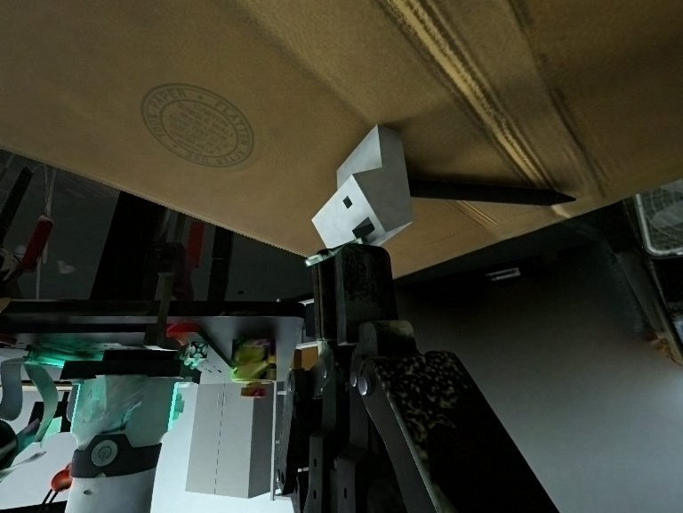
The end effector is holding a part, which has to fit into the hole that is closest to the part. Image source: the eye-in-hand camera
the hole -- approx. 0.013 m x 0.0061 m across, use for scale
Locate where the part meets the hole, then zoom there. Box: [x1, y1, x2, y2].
[290, 180, 390, 280]
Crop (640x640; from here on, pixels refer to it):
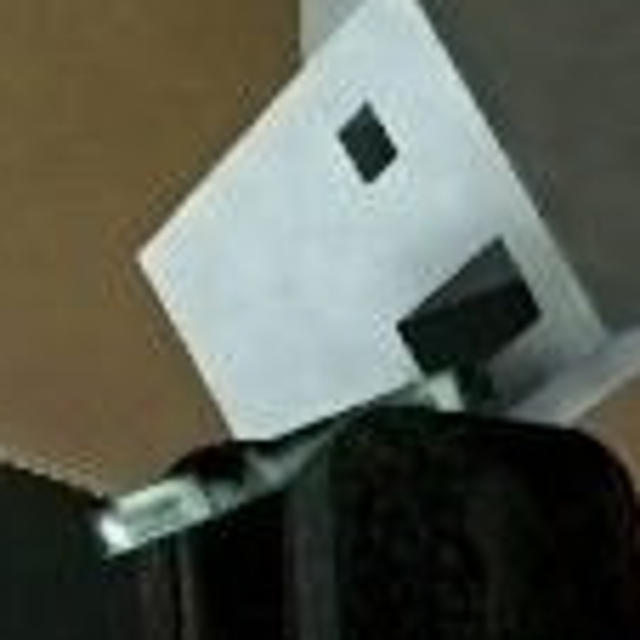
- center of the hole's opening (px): [467, 320]
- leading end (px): [449, 393]
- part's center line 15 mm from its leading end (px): [267, 467]
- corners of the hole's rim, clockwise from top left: [394, 325], [498, 234], [545, 315], [437, 401]
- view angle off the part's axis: 54.1°
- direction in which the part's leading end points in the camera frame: [0.78, -0.33, 0.53]
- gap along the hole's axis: 4.1 mm
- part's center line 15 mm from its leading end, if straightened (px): [281, 462]
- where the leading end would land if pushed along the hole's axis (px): [491, 376]
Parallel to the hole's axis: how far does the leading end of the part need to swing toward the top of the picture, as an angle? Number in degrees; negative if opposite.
0.1
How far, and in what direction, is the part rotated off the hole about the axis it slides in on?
11.3 degrees clockwise
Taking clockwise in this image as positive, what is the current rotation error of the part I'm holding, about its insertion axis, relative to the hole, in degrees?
+11.3°
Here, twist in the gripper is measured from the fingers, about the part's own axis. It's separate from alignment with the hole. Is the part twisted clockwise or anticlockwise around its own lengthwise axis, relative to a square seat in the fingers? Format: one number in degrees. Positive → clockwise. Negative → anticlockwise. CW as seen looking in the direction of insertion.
10.7
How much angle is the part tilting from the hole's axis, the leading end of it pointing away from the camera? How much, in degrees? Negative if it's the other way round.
-6.3
